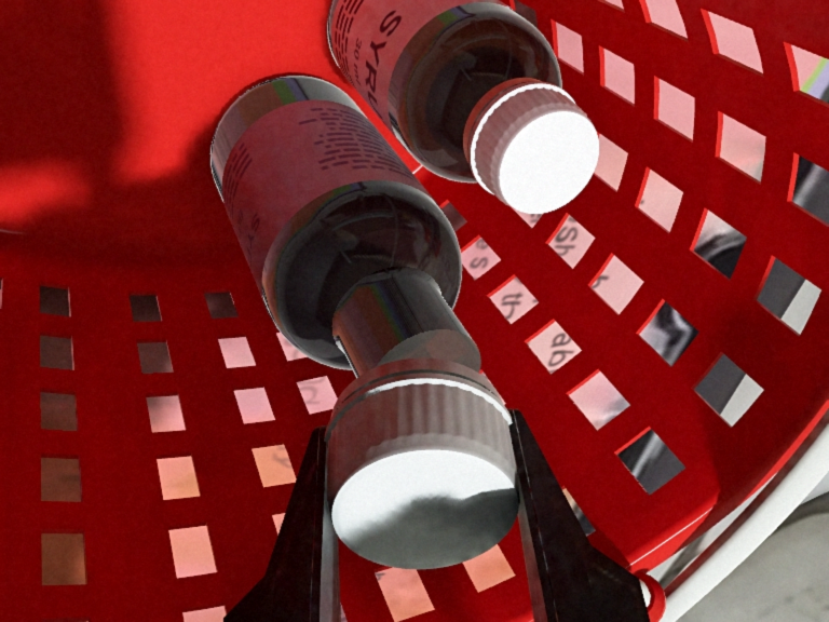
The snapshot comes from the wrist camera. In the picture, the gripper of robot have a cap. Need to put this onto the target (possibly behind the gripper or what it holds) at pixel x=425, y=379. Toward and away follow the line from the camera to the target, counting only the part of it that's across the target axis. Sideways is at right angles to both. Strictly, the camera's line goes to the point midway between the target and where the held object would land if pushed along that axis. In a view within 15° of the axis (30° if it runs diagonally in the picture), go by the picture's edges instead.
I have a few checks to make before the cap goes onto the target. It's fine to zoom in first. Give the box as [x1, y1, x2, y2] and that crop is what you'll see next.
[240, 220, 540, 520]
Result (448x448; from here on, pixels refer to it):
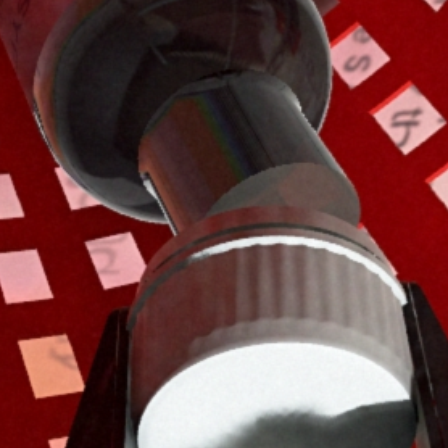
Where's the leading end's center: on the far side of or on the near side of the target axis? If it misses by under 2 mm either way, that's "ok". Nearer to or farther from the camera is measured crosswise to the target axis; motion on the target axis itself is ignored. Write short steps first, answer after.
Leading end at (266, 300), target at (277, 237)
Gap along the axis ≈ 12.2 mm
Pushed straight on, it lands at (228, 231)
Its miss has a component of 29.6 px to the near side
Scale that way ≈ 5.87 px/mm
Offset = 29.6 / 5.87 = 5.0 mm
Final answer: Near side
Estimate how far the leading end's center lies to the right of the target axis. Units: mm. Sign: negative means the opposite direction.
-4.7
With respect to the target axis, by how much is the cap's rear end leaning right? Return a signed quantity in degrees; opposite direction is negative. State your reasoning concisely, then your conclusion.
Leading end at (266, 300)
10 mm back along its center line: (271, 370)
If it were straight, that would be at (301, 364)
The difference has a component of 28.0 px left
At about 9.65 px/mm, that's 28.0 / 9.65 = 2.9 mm
Its rear end leans asin(2.9 / 10) = 17° that way, so its leading end points right
Final answer: -17
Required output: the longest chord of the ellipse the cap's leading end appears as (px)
262 px
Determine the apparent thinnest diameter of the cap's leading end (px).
184 px
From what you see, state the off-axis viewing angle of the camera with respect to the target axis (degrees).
47°
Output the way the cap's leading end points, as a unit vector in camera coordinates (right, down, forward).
[-0.06, -0.62, 0.78]
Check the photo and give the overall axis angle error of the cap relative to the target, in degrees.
18°
